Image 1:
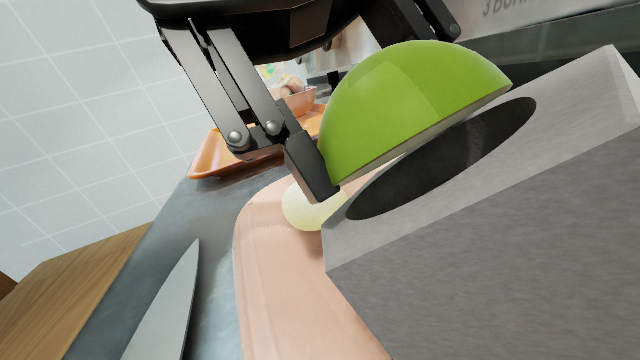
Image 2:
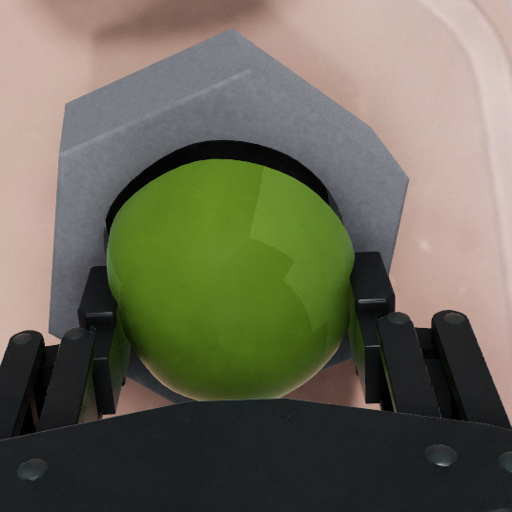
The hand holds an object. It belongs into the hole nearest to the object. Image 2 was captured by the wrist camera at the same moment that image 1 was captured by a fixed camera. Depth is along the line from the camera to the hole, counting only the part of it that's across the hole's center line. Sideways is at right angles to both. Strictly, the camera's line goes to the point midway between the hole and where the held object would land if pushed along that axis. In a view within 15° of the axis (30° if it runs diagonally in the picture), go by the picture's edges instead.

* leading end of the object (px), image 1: [403, 150]
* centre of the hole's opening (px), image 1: [417, 164]
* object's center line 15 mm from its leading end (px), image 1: [379, 110]
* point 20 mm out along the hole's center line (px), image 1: [377, 113]
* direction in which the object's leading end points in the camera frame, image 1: [0.48, 0.87, -0.12]
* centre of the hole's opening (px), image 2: [225, 258]
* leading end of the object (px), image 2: [230, 272]
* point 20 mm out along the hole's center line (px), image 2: [236, 304]
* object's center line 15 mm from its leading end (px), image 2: [226, 314]
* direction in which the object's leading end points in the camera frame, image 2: [0.11, -0.47, 0.88]
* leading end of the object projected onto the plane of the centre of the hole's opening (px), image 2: [227, 260]
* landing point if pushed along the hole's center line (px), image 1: [415, 165]
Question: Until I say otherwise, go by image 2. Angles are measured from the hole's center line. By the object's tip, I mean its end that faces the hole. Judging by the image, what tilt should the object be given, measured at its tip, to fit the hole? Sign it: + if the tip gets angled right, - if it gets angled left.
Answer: -11°
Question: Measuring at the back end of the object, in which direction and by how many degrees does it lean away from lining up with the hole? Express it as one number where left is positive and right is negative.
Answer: +11°
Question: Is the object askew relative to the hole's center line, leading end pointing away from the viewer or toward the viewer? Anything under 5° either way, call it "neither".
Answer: neither
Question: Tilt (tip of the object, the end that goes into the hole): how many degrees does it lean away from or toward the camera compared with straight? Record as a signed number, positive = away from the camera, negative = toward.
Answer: -3°
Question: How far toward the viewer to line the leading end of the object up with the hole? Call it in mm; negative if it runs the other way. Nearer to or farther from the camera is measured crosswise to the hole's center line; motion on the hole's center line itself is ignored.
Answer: 0.5
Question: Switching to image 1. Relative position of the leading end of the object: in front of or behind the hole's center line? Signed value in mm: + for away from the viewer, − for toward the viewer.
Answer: 0.1
